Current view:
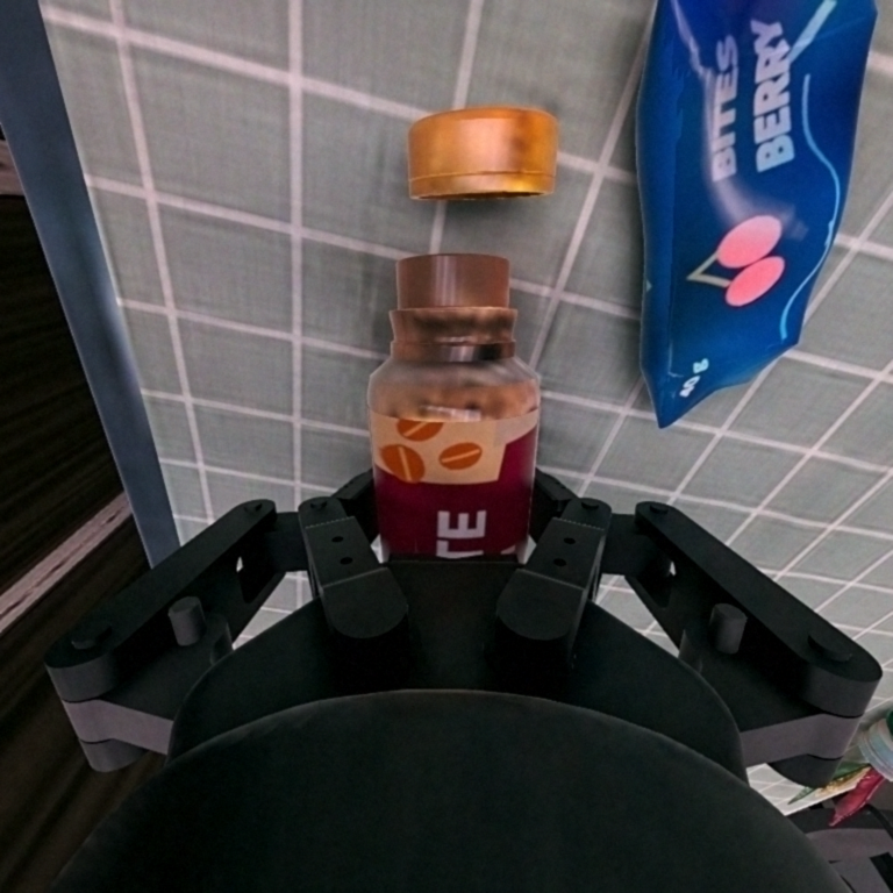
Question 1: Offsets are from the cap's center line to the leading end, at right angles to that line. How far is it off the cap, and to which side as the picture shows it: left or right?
8 mm to the left
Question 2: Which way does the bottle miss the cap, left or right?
left
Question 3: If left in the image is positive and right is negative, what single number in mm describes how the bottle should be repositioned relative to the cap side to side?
-8 mm
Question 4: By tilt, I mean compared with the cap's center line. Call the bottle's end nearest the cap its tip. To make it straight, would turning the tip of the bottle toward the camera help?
Yes
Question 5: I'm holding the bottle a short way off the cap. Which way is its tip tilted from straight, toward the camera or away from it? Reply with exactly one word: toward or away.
away
